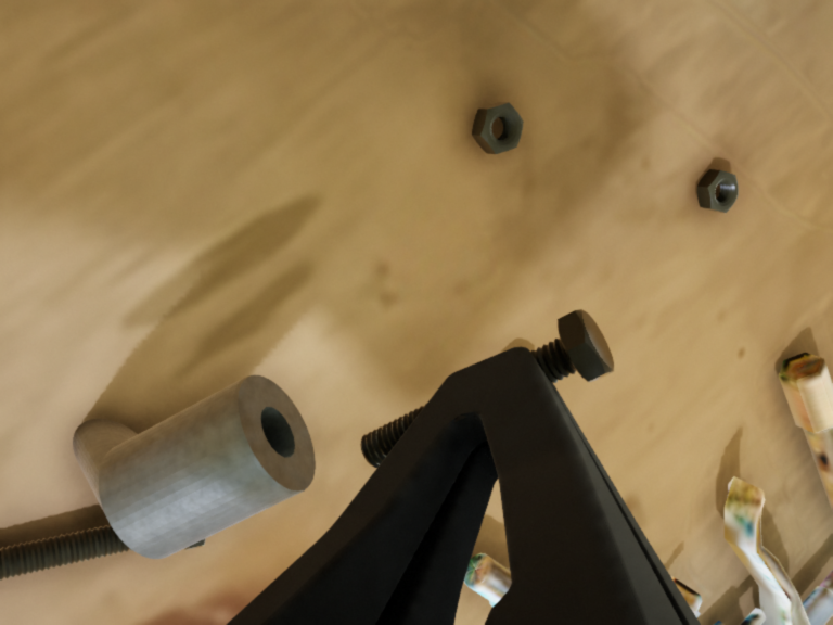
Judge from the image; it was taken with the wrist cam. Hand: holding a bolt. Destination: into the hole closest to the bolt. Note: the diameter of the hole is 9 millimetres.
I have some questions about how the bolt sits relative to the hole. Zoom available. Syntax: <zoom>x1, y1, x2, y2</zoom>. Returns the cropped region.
<zoom>200, 370, 440, 610</zoom>
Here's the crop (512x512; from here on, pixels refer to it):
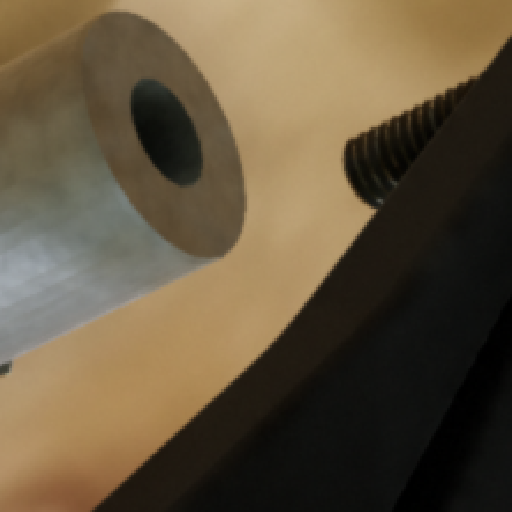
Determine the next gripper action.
Swing the bolt's tail end 4° to the far side, pivoting on its leading end. Shift the bolt 9.5 mm toward the top of the picture. Then slide it straight in.
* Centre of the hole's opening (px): (167, 132)
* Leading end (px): (362, 175)
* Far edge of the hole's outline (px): (192, 121)
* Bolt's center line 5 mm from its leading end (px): (416, 149)
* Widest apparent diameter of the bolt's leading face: 78 px
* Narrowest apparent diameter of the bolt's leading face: 35 px
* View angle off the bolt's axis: 63°
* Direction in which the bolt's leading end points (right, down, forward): [-0.82, 0.45, 0.35]
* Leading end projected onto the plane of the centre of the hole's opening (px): (221, 244)
